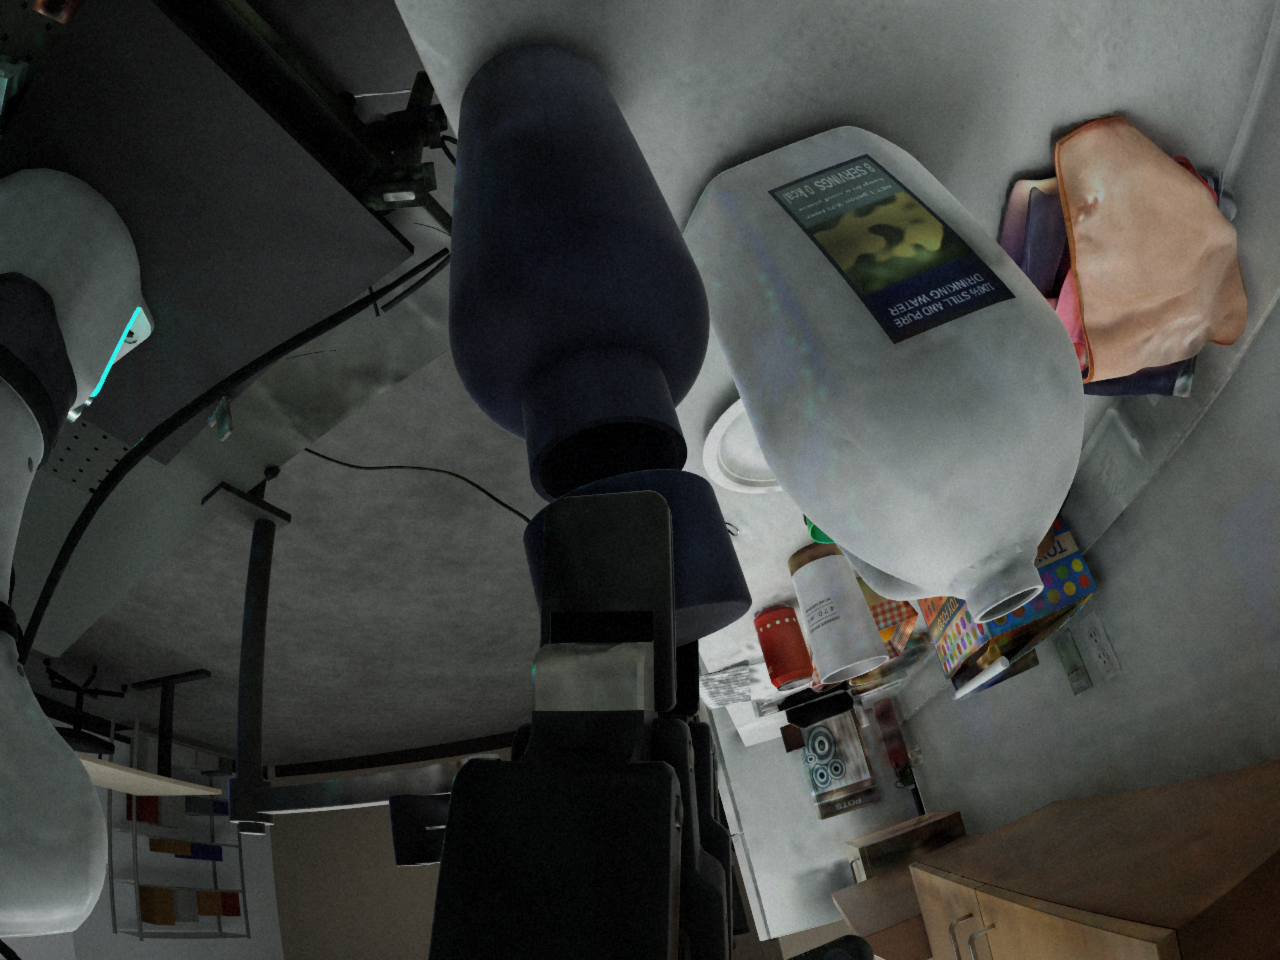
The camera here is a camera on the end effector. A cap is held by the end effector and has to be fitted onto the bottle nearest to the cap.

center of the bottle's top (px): [609, 468]
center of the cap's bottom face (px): [618, 517]
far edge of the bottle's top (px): [618, 508]
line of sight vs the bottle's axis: 55 degrees
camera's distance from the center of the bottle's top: 14.1 cm
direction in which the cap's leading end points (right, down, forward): [-0.27, -0.87, 0.42]
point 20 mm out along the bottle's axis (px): [626, 544]
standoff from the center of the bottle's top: 13.2 mm
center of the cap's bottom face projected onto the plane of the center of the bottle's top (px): [608, 467]
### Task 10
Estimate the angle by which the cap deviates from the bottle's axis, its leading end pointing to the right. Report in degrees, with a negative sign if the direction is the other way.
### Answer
-3
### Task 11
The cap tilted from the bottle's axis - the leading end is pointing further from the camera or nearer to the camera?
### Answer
nearer
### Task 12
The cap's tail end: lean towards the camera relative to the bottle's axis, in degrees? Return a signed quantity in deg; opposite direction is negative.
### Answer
-8
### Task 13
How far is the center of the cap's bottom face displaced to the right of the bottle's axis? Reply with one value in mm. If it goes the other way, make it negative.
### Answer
-0.4
